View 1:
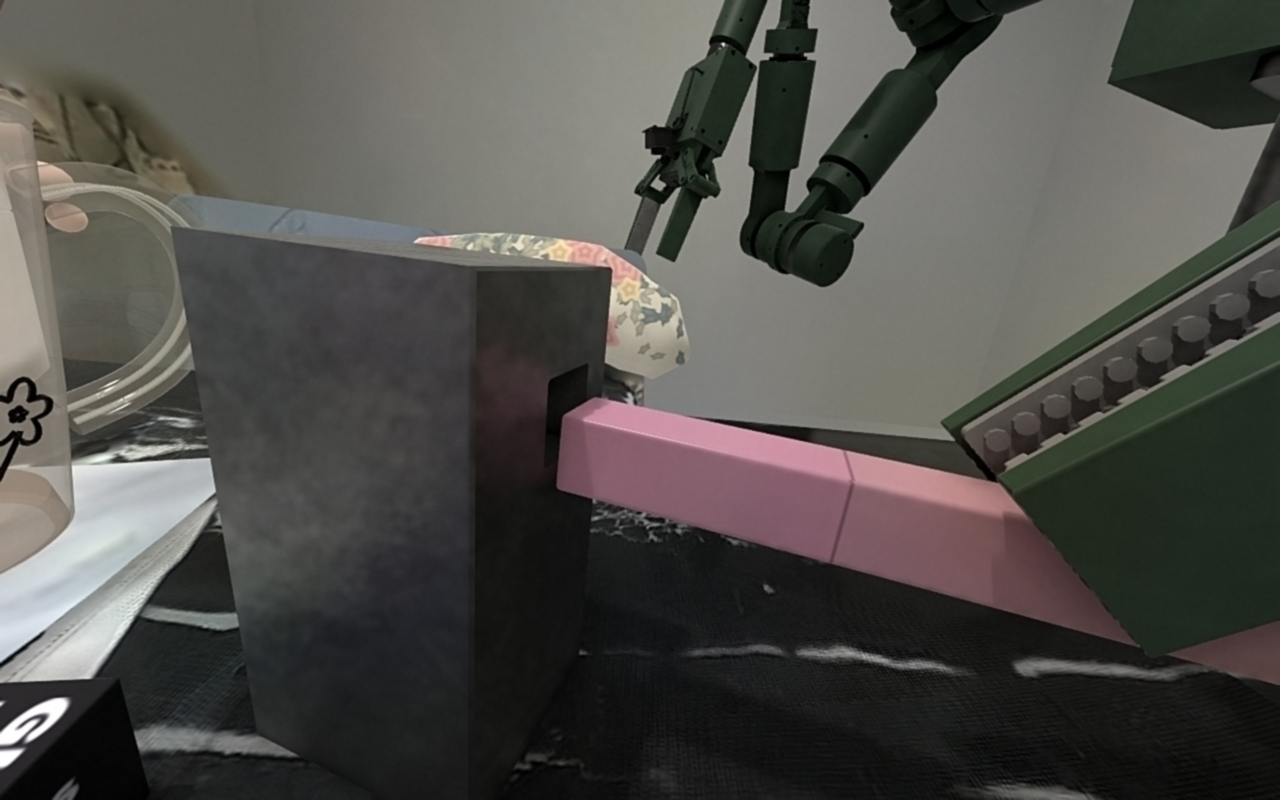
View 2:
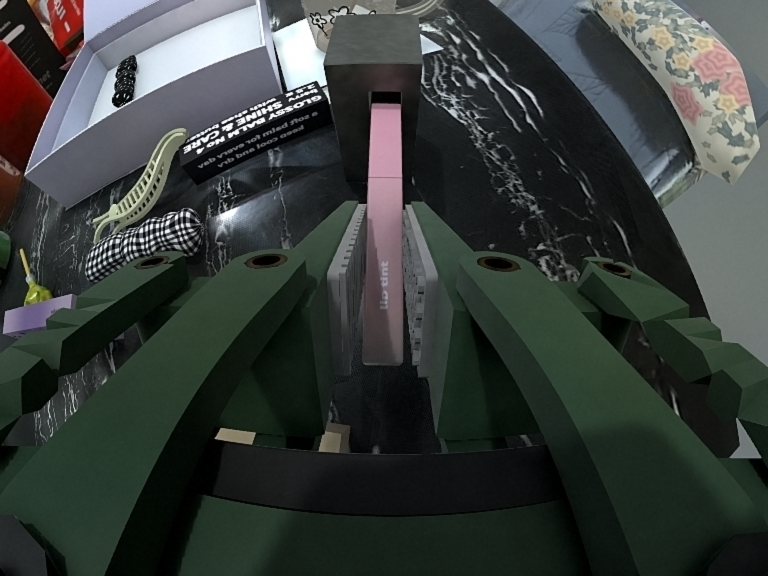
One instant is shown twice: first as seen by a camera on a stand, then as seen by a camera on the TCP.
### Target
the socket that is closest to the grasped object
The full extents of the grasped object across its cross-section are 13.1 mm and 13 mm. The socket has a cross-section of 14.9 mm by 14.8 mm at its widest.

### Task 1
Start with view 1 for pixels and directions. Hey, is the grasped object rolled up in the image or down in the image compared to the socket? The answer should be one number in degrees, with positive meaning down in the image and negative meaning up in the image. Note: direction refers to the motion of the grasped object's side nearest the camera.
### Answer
-1
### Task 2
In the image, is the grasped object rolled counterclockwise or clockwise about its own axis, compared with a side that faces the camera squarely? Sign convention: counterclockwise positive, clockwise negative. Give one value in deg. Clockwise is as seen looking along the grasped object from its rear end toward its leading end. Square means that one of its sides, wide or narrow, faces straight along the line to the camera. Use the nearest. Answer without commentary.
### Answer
23
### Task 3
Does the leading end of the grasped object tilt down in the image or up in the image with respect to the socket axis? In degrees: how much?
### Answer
0 degrees
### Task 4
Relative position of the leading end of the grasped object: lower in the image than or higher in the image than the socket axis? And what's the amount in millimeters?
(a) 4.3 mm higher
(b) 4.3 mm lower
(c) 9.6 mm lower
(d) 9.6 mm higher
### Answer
b
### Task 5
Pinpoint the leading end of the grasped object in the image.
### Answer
[575, 440]
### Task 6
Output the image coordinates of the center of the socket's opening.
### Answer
[567, 412]
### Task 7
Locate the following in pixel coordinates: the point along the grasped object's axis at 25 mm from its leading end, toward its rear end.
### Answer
[719, 475]
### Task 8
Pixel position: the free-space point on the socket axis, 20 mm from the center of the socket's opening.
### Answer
[682, 437]
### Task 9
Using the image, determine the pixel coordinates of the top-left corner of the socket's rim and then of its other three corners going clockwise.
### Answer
[548, 380], [588, 362], [583, 439], [543, 469]
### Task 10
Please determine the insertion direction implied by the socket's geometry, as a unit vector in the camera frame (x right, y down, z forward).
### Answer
[-0.95, -0.19, 0.27]
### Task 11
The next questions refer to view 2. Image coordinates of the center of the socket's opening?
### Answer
[385, 103]
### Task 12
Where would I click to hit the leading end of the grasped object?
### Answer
[386, 112]
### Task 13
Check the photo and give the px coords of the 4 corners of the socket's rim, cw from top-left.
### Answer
[368, 91], [402, 91], [401, 114], [369, 114]
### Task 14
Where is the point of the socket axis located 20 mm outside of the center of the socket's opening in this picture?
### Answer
[384, 133]
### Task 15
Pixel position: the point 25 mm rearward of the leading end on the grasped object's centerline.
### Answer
[385, 152]
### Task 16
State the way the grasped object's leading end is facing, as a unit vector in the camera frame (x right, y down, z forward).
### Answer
[0.01, -0.96, 0.28]
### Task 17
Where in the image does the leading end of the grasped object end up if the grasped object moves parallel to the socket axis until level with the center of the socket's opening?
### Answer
[386, 110]
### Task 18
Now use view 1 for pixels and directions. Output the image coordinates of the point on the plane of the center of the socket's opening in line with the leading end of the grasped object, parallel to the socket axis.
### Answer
[566, 438]
